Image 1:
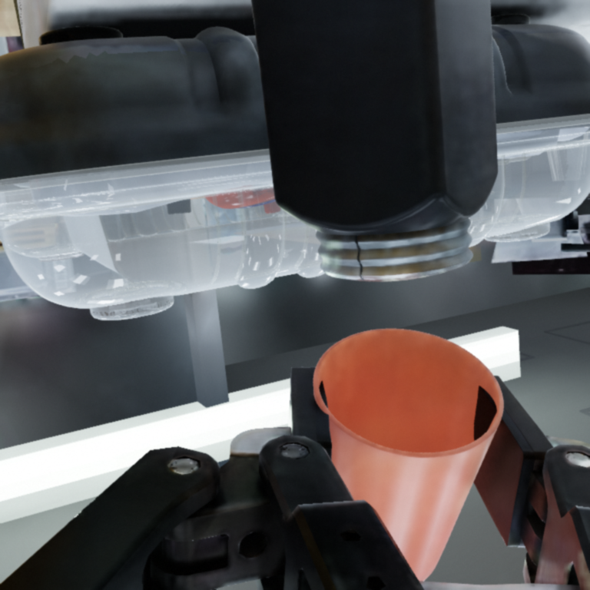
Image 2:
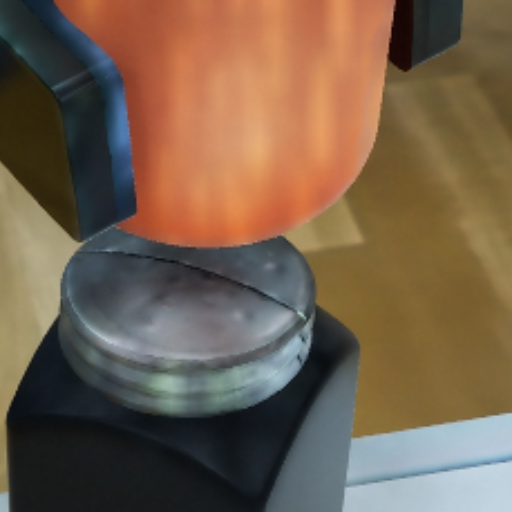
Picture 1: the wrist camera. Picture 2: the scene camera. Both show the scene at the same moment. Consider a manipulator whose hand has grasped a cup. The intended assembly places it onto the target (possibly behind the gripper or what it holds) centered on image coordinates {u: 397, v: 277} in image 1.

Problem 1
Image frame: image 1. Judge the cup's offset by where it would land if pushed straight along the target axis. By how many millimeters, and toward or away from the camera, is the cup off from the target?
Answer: 2 mm away from the camera.
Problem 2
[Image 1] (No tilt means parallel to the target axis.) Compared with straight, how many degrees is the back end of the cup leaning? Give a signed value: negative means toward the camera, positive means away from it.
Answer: +21.6°
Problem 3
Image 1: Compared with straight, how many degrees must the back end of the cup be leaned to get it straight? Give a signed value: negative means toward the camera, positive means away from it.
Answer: -21.6°
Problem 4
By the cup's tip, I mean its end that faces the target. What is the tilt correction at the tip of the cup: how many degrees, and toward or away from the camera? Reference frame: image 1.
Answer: 21.6° away from the camera
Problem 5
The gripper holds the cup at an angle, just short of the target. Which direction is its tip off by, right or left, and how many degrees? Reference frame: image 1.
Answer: Right, 11.1 degrees
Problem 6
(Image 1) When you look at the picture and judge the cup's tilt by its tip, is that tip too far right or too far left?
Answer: The tip is too far right.
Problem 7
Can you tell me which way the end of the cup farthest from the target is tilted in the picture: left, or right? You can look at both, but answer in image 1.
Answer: Left
